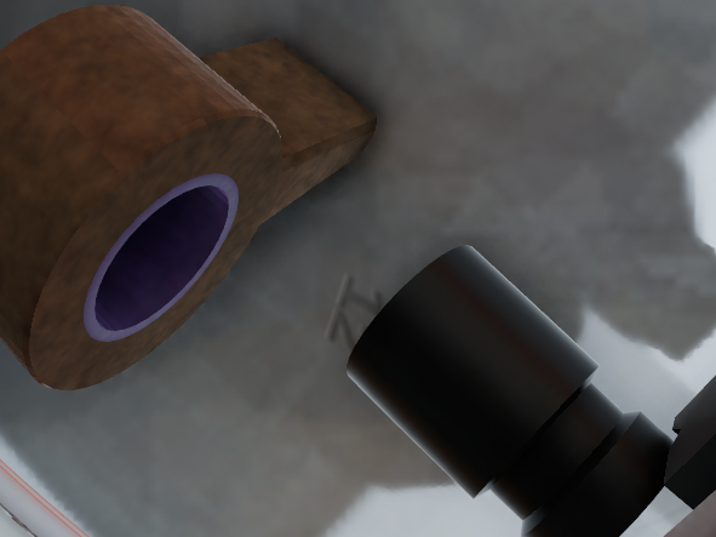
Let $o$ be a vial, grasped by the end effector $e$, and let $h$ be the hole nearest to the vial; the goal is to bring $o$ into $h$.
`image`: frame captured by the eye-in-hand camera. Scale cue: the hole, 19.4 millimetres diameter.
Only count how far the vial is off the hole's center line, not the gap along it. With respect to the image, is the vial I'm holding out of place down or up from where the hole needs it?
up
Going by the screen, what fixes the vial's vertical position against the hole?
Bring it lower
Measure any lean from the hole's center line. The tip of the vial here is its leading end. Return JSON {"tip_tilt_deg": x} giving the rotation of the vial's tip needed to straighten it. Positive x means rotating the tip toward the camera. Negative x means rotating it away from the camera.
{"tip_tilt_deg": 5.7}
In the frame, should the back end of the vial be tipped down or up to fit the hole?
up
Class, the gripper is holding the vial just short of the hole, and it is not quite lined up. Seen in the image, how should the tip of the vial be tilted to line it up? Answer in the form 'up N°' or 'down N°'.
down 4.1°
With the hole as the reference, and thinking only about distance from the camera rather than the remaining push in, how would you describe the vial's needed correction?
Closer to the camera
